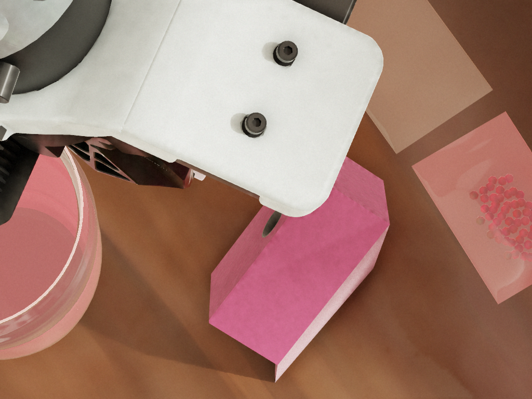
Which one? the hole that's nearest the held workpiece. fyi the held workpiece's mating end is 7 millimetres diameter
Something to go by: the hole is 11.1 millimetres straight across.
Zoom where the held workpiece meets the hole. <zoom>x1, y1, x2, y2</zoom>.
<zoom>180, 130, 310, 260</zoom>
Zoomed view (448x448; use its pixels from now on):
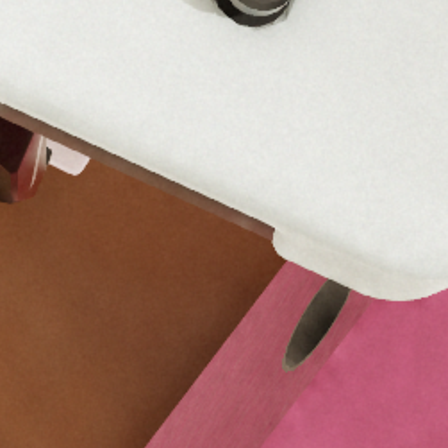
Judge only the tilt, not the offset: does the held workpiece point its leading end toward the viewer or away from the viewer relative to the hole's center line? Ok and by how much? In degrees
toward, 14 degrees
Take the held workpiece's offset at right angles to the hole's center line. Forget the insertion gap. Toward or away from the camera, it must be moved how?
Toward the camera
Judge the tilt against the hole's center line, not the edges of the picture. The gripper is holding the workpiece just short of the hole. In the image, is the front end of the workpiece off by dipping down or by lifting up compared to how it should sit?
up
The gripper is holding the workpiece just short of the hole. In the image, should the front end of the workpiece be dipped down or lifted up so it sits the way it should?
down
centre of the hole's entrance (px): (319, 315)
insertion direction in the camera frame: [0.82, 0.52, 0.23]
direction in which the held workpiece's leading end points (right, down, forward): [0.87, 0.49, -0.01]
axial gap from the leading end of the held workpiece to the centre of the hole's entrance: 25.1 mm
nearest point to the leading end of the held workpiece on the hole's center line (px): (92, 170)
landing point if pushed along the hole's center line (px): (319, 292)
